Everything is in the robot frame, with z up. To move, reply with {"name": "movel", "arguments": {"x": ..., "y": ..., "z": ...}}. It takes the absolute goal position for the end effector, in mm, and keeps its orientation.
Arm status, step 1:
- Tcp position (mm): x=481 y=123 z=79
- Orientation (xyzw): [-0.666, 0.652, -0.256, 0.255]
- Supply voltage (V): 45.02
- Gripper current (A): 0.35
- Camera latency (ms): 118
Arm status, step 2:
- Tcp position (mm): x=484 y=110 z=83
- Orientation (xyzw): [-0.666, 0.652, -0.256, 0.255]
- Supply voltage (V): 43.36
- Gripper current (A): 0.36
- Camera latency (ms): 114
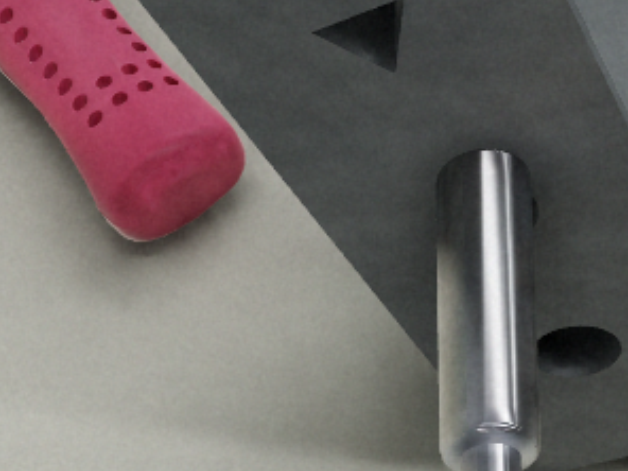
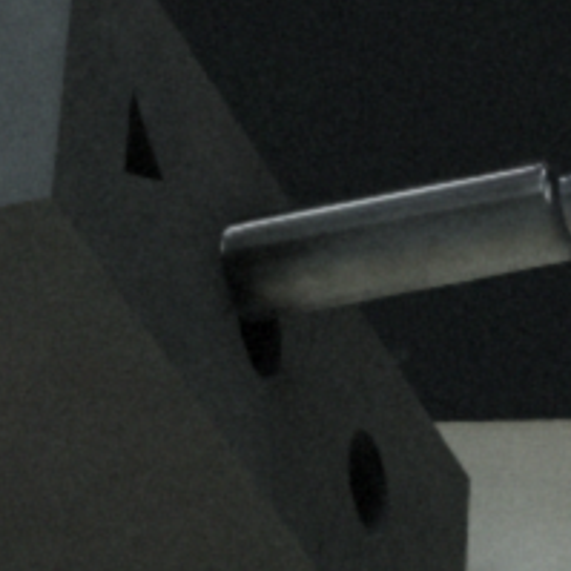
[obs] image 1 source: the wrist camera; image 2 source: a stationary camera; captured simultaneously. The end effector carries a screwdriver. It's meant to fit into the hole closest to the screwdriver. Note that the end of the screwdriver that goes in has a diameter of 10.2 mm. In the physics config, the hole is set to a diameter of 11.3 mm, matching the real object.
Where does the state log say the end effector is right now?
x=484 y=110 z=83
